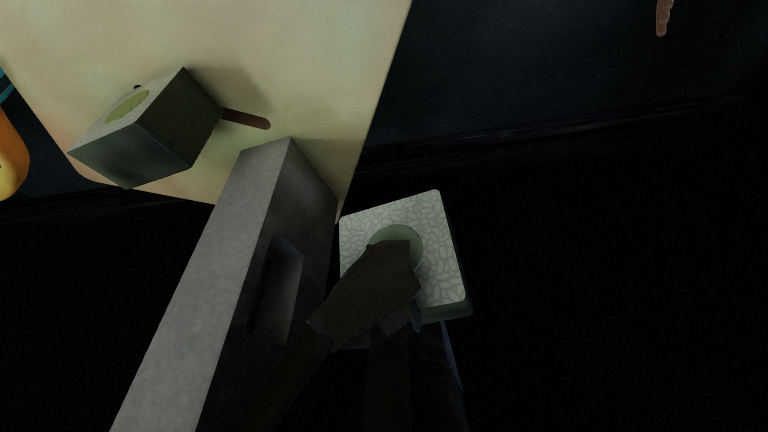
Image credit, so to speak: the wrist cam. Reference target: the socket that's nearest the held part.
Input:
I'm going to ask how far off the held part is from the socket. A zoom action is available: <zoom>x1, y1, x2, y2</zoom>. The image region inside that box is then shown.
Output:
<zoom>180, 122, 490, 432</zoom>
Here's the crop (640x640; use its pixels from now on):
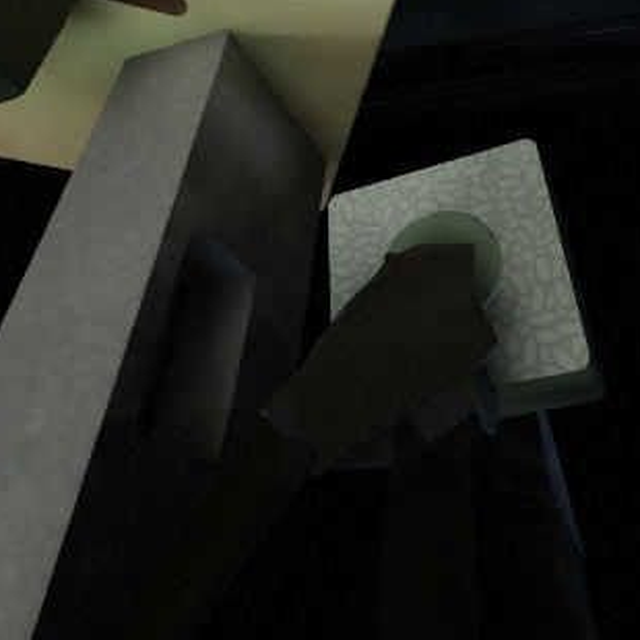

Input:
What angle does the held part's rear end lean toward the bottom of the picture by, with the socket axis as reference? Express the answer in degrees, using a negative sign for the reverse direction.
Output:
-5

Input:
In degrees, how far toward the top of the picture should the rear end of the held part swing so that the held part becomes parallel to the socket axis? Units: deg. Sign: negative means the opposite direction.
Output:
-5

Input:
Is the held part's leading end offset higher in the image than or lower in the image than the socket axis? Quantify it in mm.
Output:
0.3 mm higher

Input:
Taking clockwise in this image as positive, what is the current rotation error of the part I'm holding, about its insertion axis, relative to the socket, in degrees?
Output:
-7°

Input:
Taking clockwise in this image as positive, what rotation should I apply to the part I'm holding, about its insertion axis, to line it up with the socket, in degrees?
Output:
+7°

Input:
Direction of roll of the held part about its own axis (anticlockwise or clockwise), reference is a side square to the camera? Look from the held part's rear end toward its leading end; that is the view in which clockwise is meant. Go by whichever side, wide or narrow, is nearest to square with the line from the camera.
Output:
clockwise

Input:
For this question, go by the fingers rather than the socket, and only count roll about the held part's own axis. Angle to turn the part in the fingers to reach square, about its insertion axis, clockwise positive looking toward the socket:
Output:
+2°

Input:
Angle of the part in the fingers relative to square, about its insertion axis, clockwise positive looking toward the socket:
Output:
-2°

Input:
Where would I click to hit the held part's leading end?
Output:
[358, 316]

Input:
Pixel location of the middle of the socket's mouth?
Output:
[205, 339]

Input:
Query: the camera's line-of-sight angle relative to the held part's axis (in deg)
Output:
67

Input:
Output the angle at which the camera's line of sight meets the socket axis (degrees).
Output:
53

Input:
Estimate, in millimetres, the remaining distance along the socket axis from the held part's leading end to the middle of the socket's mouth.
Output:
31.7 mm

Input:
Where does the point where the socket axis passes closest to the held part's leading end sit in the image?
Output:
[359, 318]

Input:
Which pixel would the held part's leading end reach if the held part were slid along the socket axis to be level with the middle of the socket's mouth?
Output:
[203, 338]
